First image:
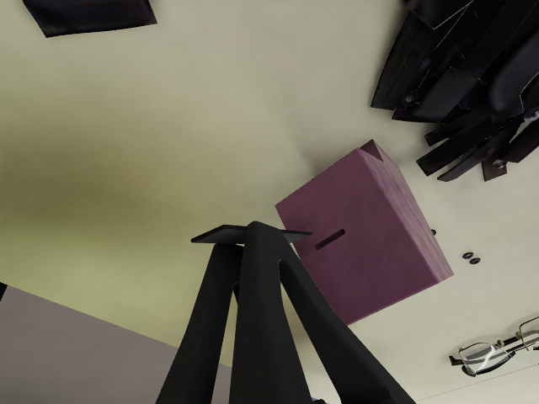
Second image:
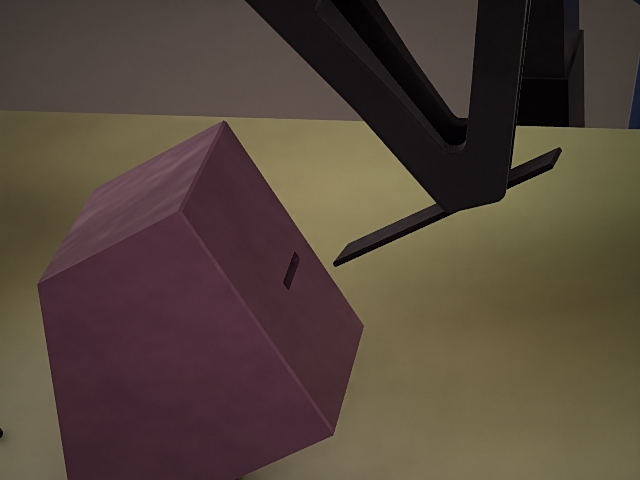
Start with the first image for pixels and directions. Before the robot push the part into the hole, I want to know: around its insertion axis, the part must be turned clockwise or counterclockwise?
Counterclockwise

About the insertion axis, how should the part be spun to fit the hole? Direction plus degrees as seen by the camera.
CCW 11°

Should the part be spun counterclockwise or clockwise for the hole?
Counterclockwise

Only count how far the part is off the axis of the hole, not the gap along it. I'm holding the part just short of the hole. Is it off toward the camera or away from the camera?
It's off away from the camera.

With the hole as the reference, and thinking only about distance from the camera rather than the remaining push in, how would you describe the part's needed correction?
Closer to the camera

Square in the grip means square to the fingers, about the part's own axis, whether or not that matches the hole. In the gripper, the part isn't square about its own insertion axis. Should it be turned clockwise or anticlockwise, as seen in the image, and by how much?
anticlockwise, 6°

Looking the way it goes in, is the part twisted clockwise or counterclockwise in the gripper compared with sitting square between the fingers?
It's twisted clockwise in the gripper.
